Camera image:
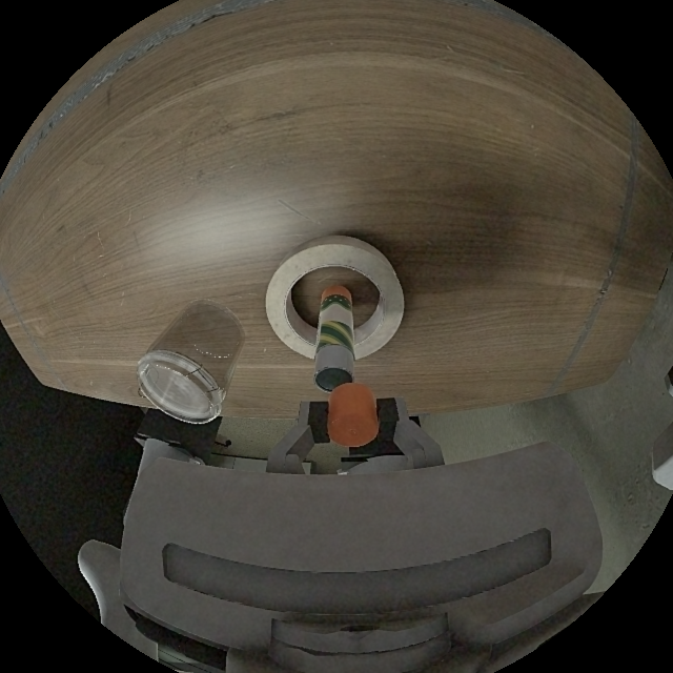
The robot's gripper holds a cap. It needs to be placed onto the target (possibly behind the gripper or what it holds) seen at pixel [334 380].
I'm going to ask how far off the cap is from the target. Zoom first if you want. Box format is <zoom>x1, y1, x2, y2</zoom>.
<zoom>260, 320, 400, 460</zoom>
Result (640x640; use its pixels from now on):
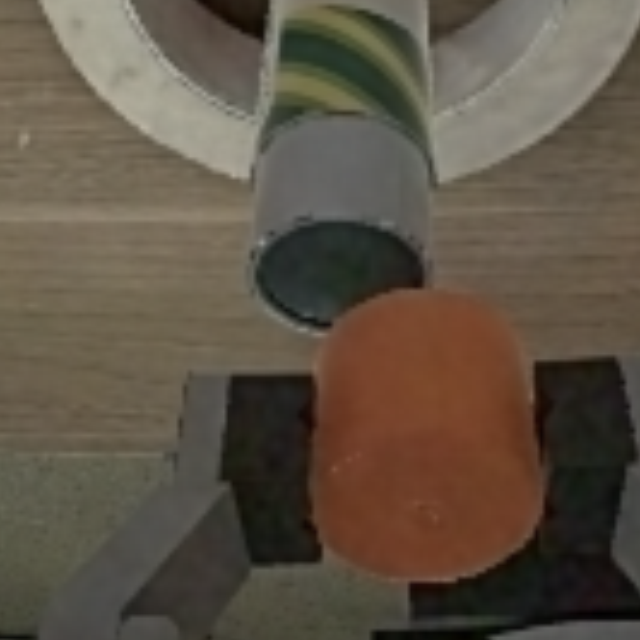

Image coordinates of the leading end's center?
(420, 371)

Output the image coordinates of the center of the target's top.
(340, 280)

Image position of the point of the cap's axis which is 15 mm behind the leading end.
(423, 455)

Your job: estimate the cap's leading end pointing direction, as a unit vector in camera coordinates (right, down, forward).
[0.02, -0.45, 0.89]

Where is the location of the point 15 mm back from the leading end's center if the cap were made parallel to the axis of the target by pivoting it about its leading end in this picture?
(422, 470)

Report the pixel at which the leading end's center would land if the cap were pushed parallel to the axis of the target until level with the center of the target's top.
(418, 304)

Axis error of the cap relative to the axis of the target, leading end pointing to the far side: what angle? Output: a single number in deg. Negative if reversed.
+11

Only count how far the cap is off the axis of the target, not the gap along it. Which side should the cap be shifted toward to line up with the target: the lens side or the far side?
the lens side
